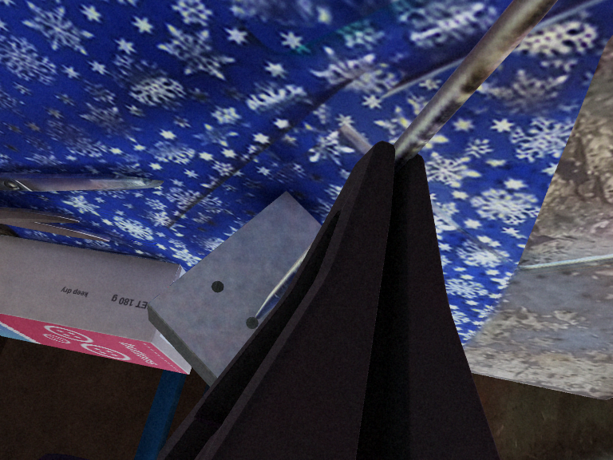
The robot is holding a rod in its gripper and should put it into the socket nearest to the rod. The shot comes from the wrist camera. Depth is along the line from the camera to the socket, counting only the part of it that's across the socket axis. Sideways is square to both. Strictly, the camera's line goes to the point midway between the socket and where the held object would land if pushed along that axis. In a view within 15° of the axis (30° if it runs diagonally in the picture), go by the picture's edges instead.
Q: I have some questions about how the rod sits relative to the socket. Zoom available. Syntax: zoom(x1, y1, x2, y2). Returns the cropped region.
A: zoom(200, 280, 300, 380)
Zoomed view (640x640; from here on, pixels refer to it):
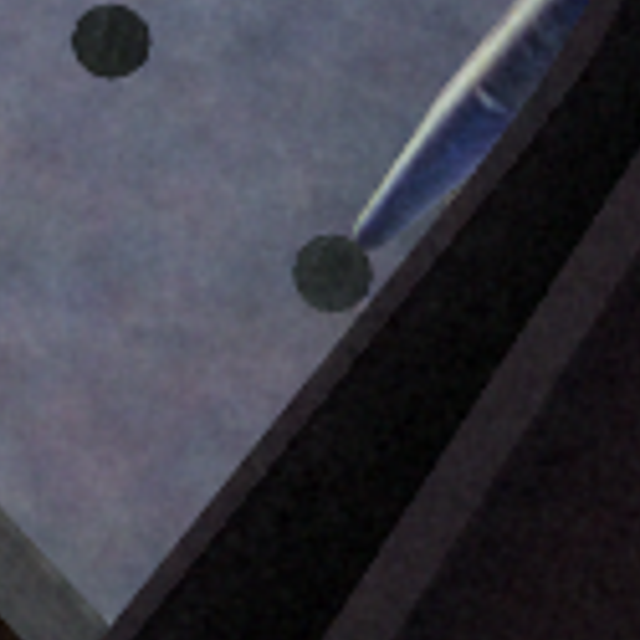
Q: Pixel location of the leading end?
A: (367, 238)
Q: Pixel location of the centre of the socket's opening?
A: (332, 273)
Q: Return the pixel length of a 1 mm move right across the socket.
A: 15.4
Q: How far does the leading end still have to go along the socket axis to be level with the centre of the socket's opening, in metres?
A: 0.002 m
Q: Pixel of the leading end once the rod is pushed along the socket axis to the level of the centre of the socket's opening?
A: (361, 248)
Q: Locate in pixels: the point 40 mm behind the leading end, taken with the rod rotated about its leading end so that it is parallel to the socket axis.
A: (480, 53)
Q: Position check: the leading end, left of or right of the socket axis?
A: right
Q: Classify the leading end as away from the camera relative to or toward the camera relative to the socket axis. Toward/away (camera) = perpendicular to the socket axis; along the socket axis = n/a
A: away
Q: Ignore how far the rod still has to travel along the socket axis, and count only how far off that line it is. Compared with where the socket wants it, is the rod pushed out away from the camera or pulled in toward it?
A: Pushed out
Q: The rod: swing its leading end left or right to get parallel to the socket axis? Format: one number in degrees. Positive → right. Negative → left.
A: 3.1
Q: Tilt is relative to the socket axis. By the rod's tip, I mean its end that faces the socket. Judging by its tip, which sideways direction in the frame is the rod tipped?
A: Left
